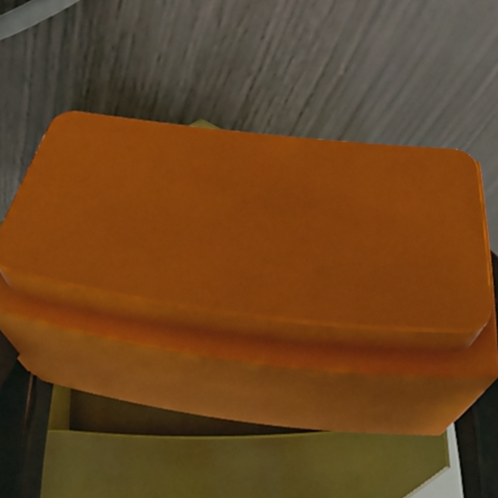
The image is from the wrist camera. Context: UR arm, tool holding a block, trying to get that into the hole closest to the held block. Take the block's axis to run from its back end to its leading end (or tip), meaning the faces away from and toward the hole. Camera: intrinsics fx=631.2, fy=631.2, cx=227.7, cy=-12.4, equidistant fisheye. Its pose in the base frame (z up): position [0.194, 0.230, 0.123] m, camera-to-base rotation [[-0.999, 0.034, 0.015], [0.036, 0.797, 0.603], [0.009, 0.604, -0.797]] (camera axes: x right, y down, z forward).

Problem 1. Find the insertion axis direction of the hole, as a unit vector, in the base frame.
[0.00, 0.97, -0.24]
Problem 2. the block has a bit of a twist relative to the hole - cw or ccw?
cw
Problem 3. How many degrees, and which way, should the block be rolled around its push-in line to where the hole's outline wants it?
10° counterclockwise.
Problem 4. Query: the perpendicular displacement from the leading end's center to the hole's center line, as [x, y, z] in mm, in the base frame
[9.8, 0.5, 2.1]
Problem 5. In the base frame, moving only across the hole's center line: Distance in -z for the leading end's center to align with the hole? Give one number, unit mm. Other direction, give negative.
-2.1
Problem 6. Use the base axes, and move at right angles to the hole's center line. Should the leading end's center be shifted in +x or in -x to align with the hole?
+x
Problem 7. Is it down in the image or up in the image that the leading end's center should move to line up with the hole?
down
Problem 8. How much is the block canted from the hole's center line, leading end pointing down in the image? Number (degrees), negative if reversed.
+15
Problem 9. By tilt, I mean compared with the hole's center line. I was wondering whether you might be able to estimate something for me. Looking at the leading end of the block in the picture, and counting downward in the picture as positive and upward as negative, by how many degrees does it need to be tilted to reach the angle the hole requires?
-15°
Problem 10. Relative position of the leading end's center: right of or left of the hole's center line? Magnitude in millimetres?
9.8 mm right
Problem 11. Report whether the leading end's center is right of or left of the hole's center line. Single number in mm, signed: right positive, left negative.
+9.8
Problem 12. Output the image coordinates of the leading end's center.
x=247, y=326
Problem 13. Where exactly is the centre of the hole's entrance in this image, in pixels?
x=201, y=357
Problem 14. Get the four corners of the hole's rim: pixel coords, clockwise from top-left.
x=53, y=275, x=353, y=271, x=366, y=429, x=43, y=430
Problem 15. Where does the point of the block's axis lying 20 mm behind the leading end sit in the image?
x=246, y=270
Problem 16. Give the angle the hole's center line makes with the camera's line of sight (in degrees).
7
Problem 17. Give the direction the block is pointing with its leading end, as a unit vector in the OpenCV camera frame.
[0.03, 0.81, 0.58]
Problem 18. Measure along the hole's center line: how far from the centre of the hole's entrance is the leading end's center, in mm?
Unclear from nearly end-on: roughly 26 to 41 mm. A look from the side would help.
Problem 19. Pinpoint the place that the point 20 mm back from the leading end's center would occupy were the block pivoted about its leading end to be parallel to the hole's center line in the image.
x=246, y=305
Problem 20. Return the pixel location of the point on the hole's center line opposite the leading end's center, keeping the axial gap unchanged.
x=187, y=339
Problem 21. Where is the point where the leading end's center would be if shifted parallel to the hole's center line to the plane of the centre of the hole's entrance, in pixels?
x=248, y=347
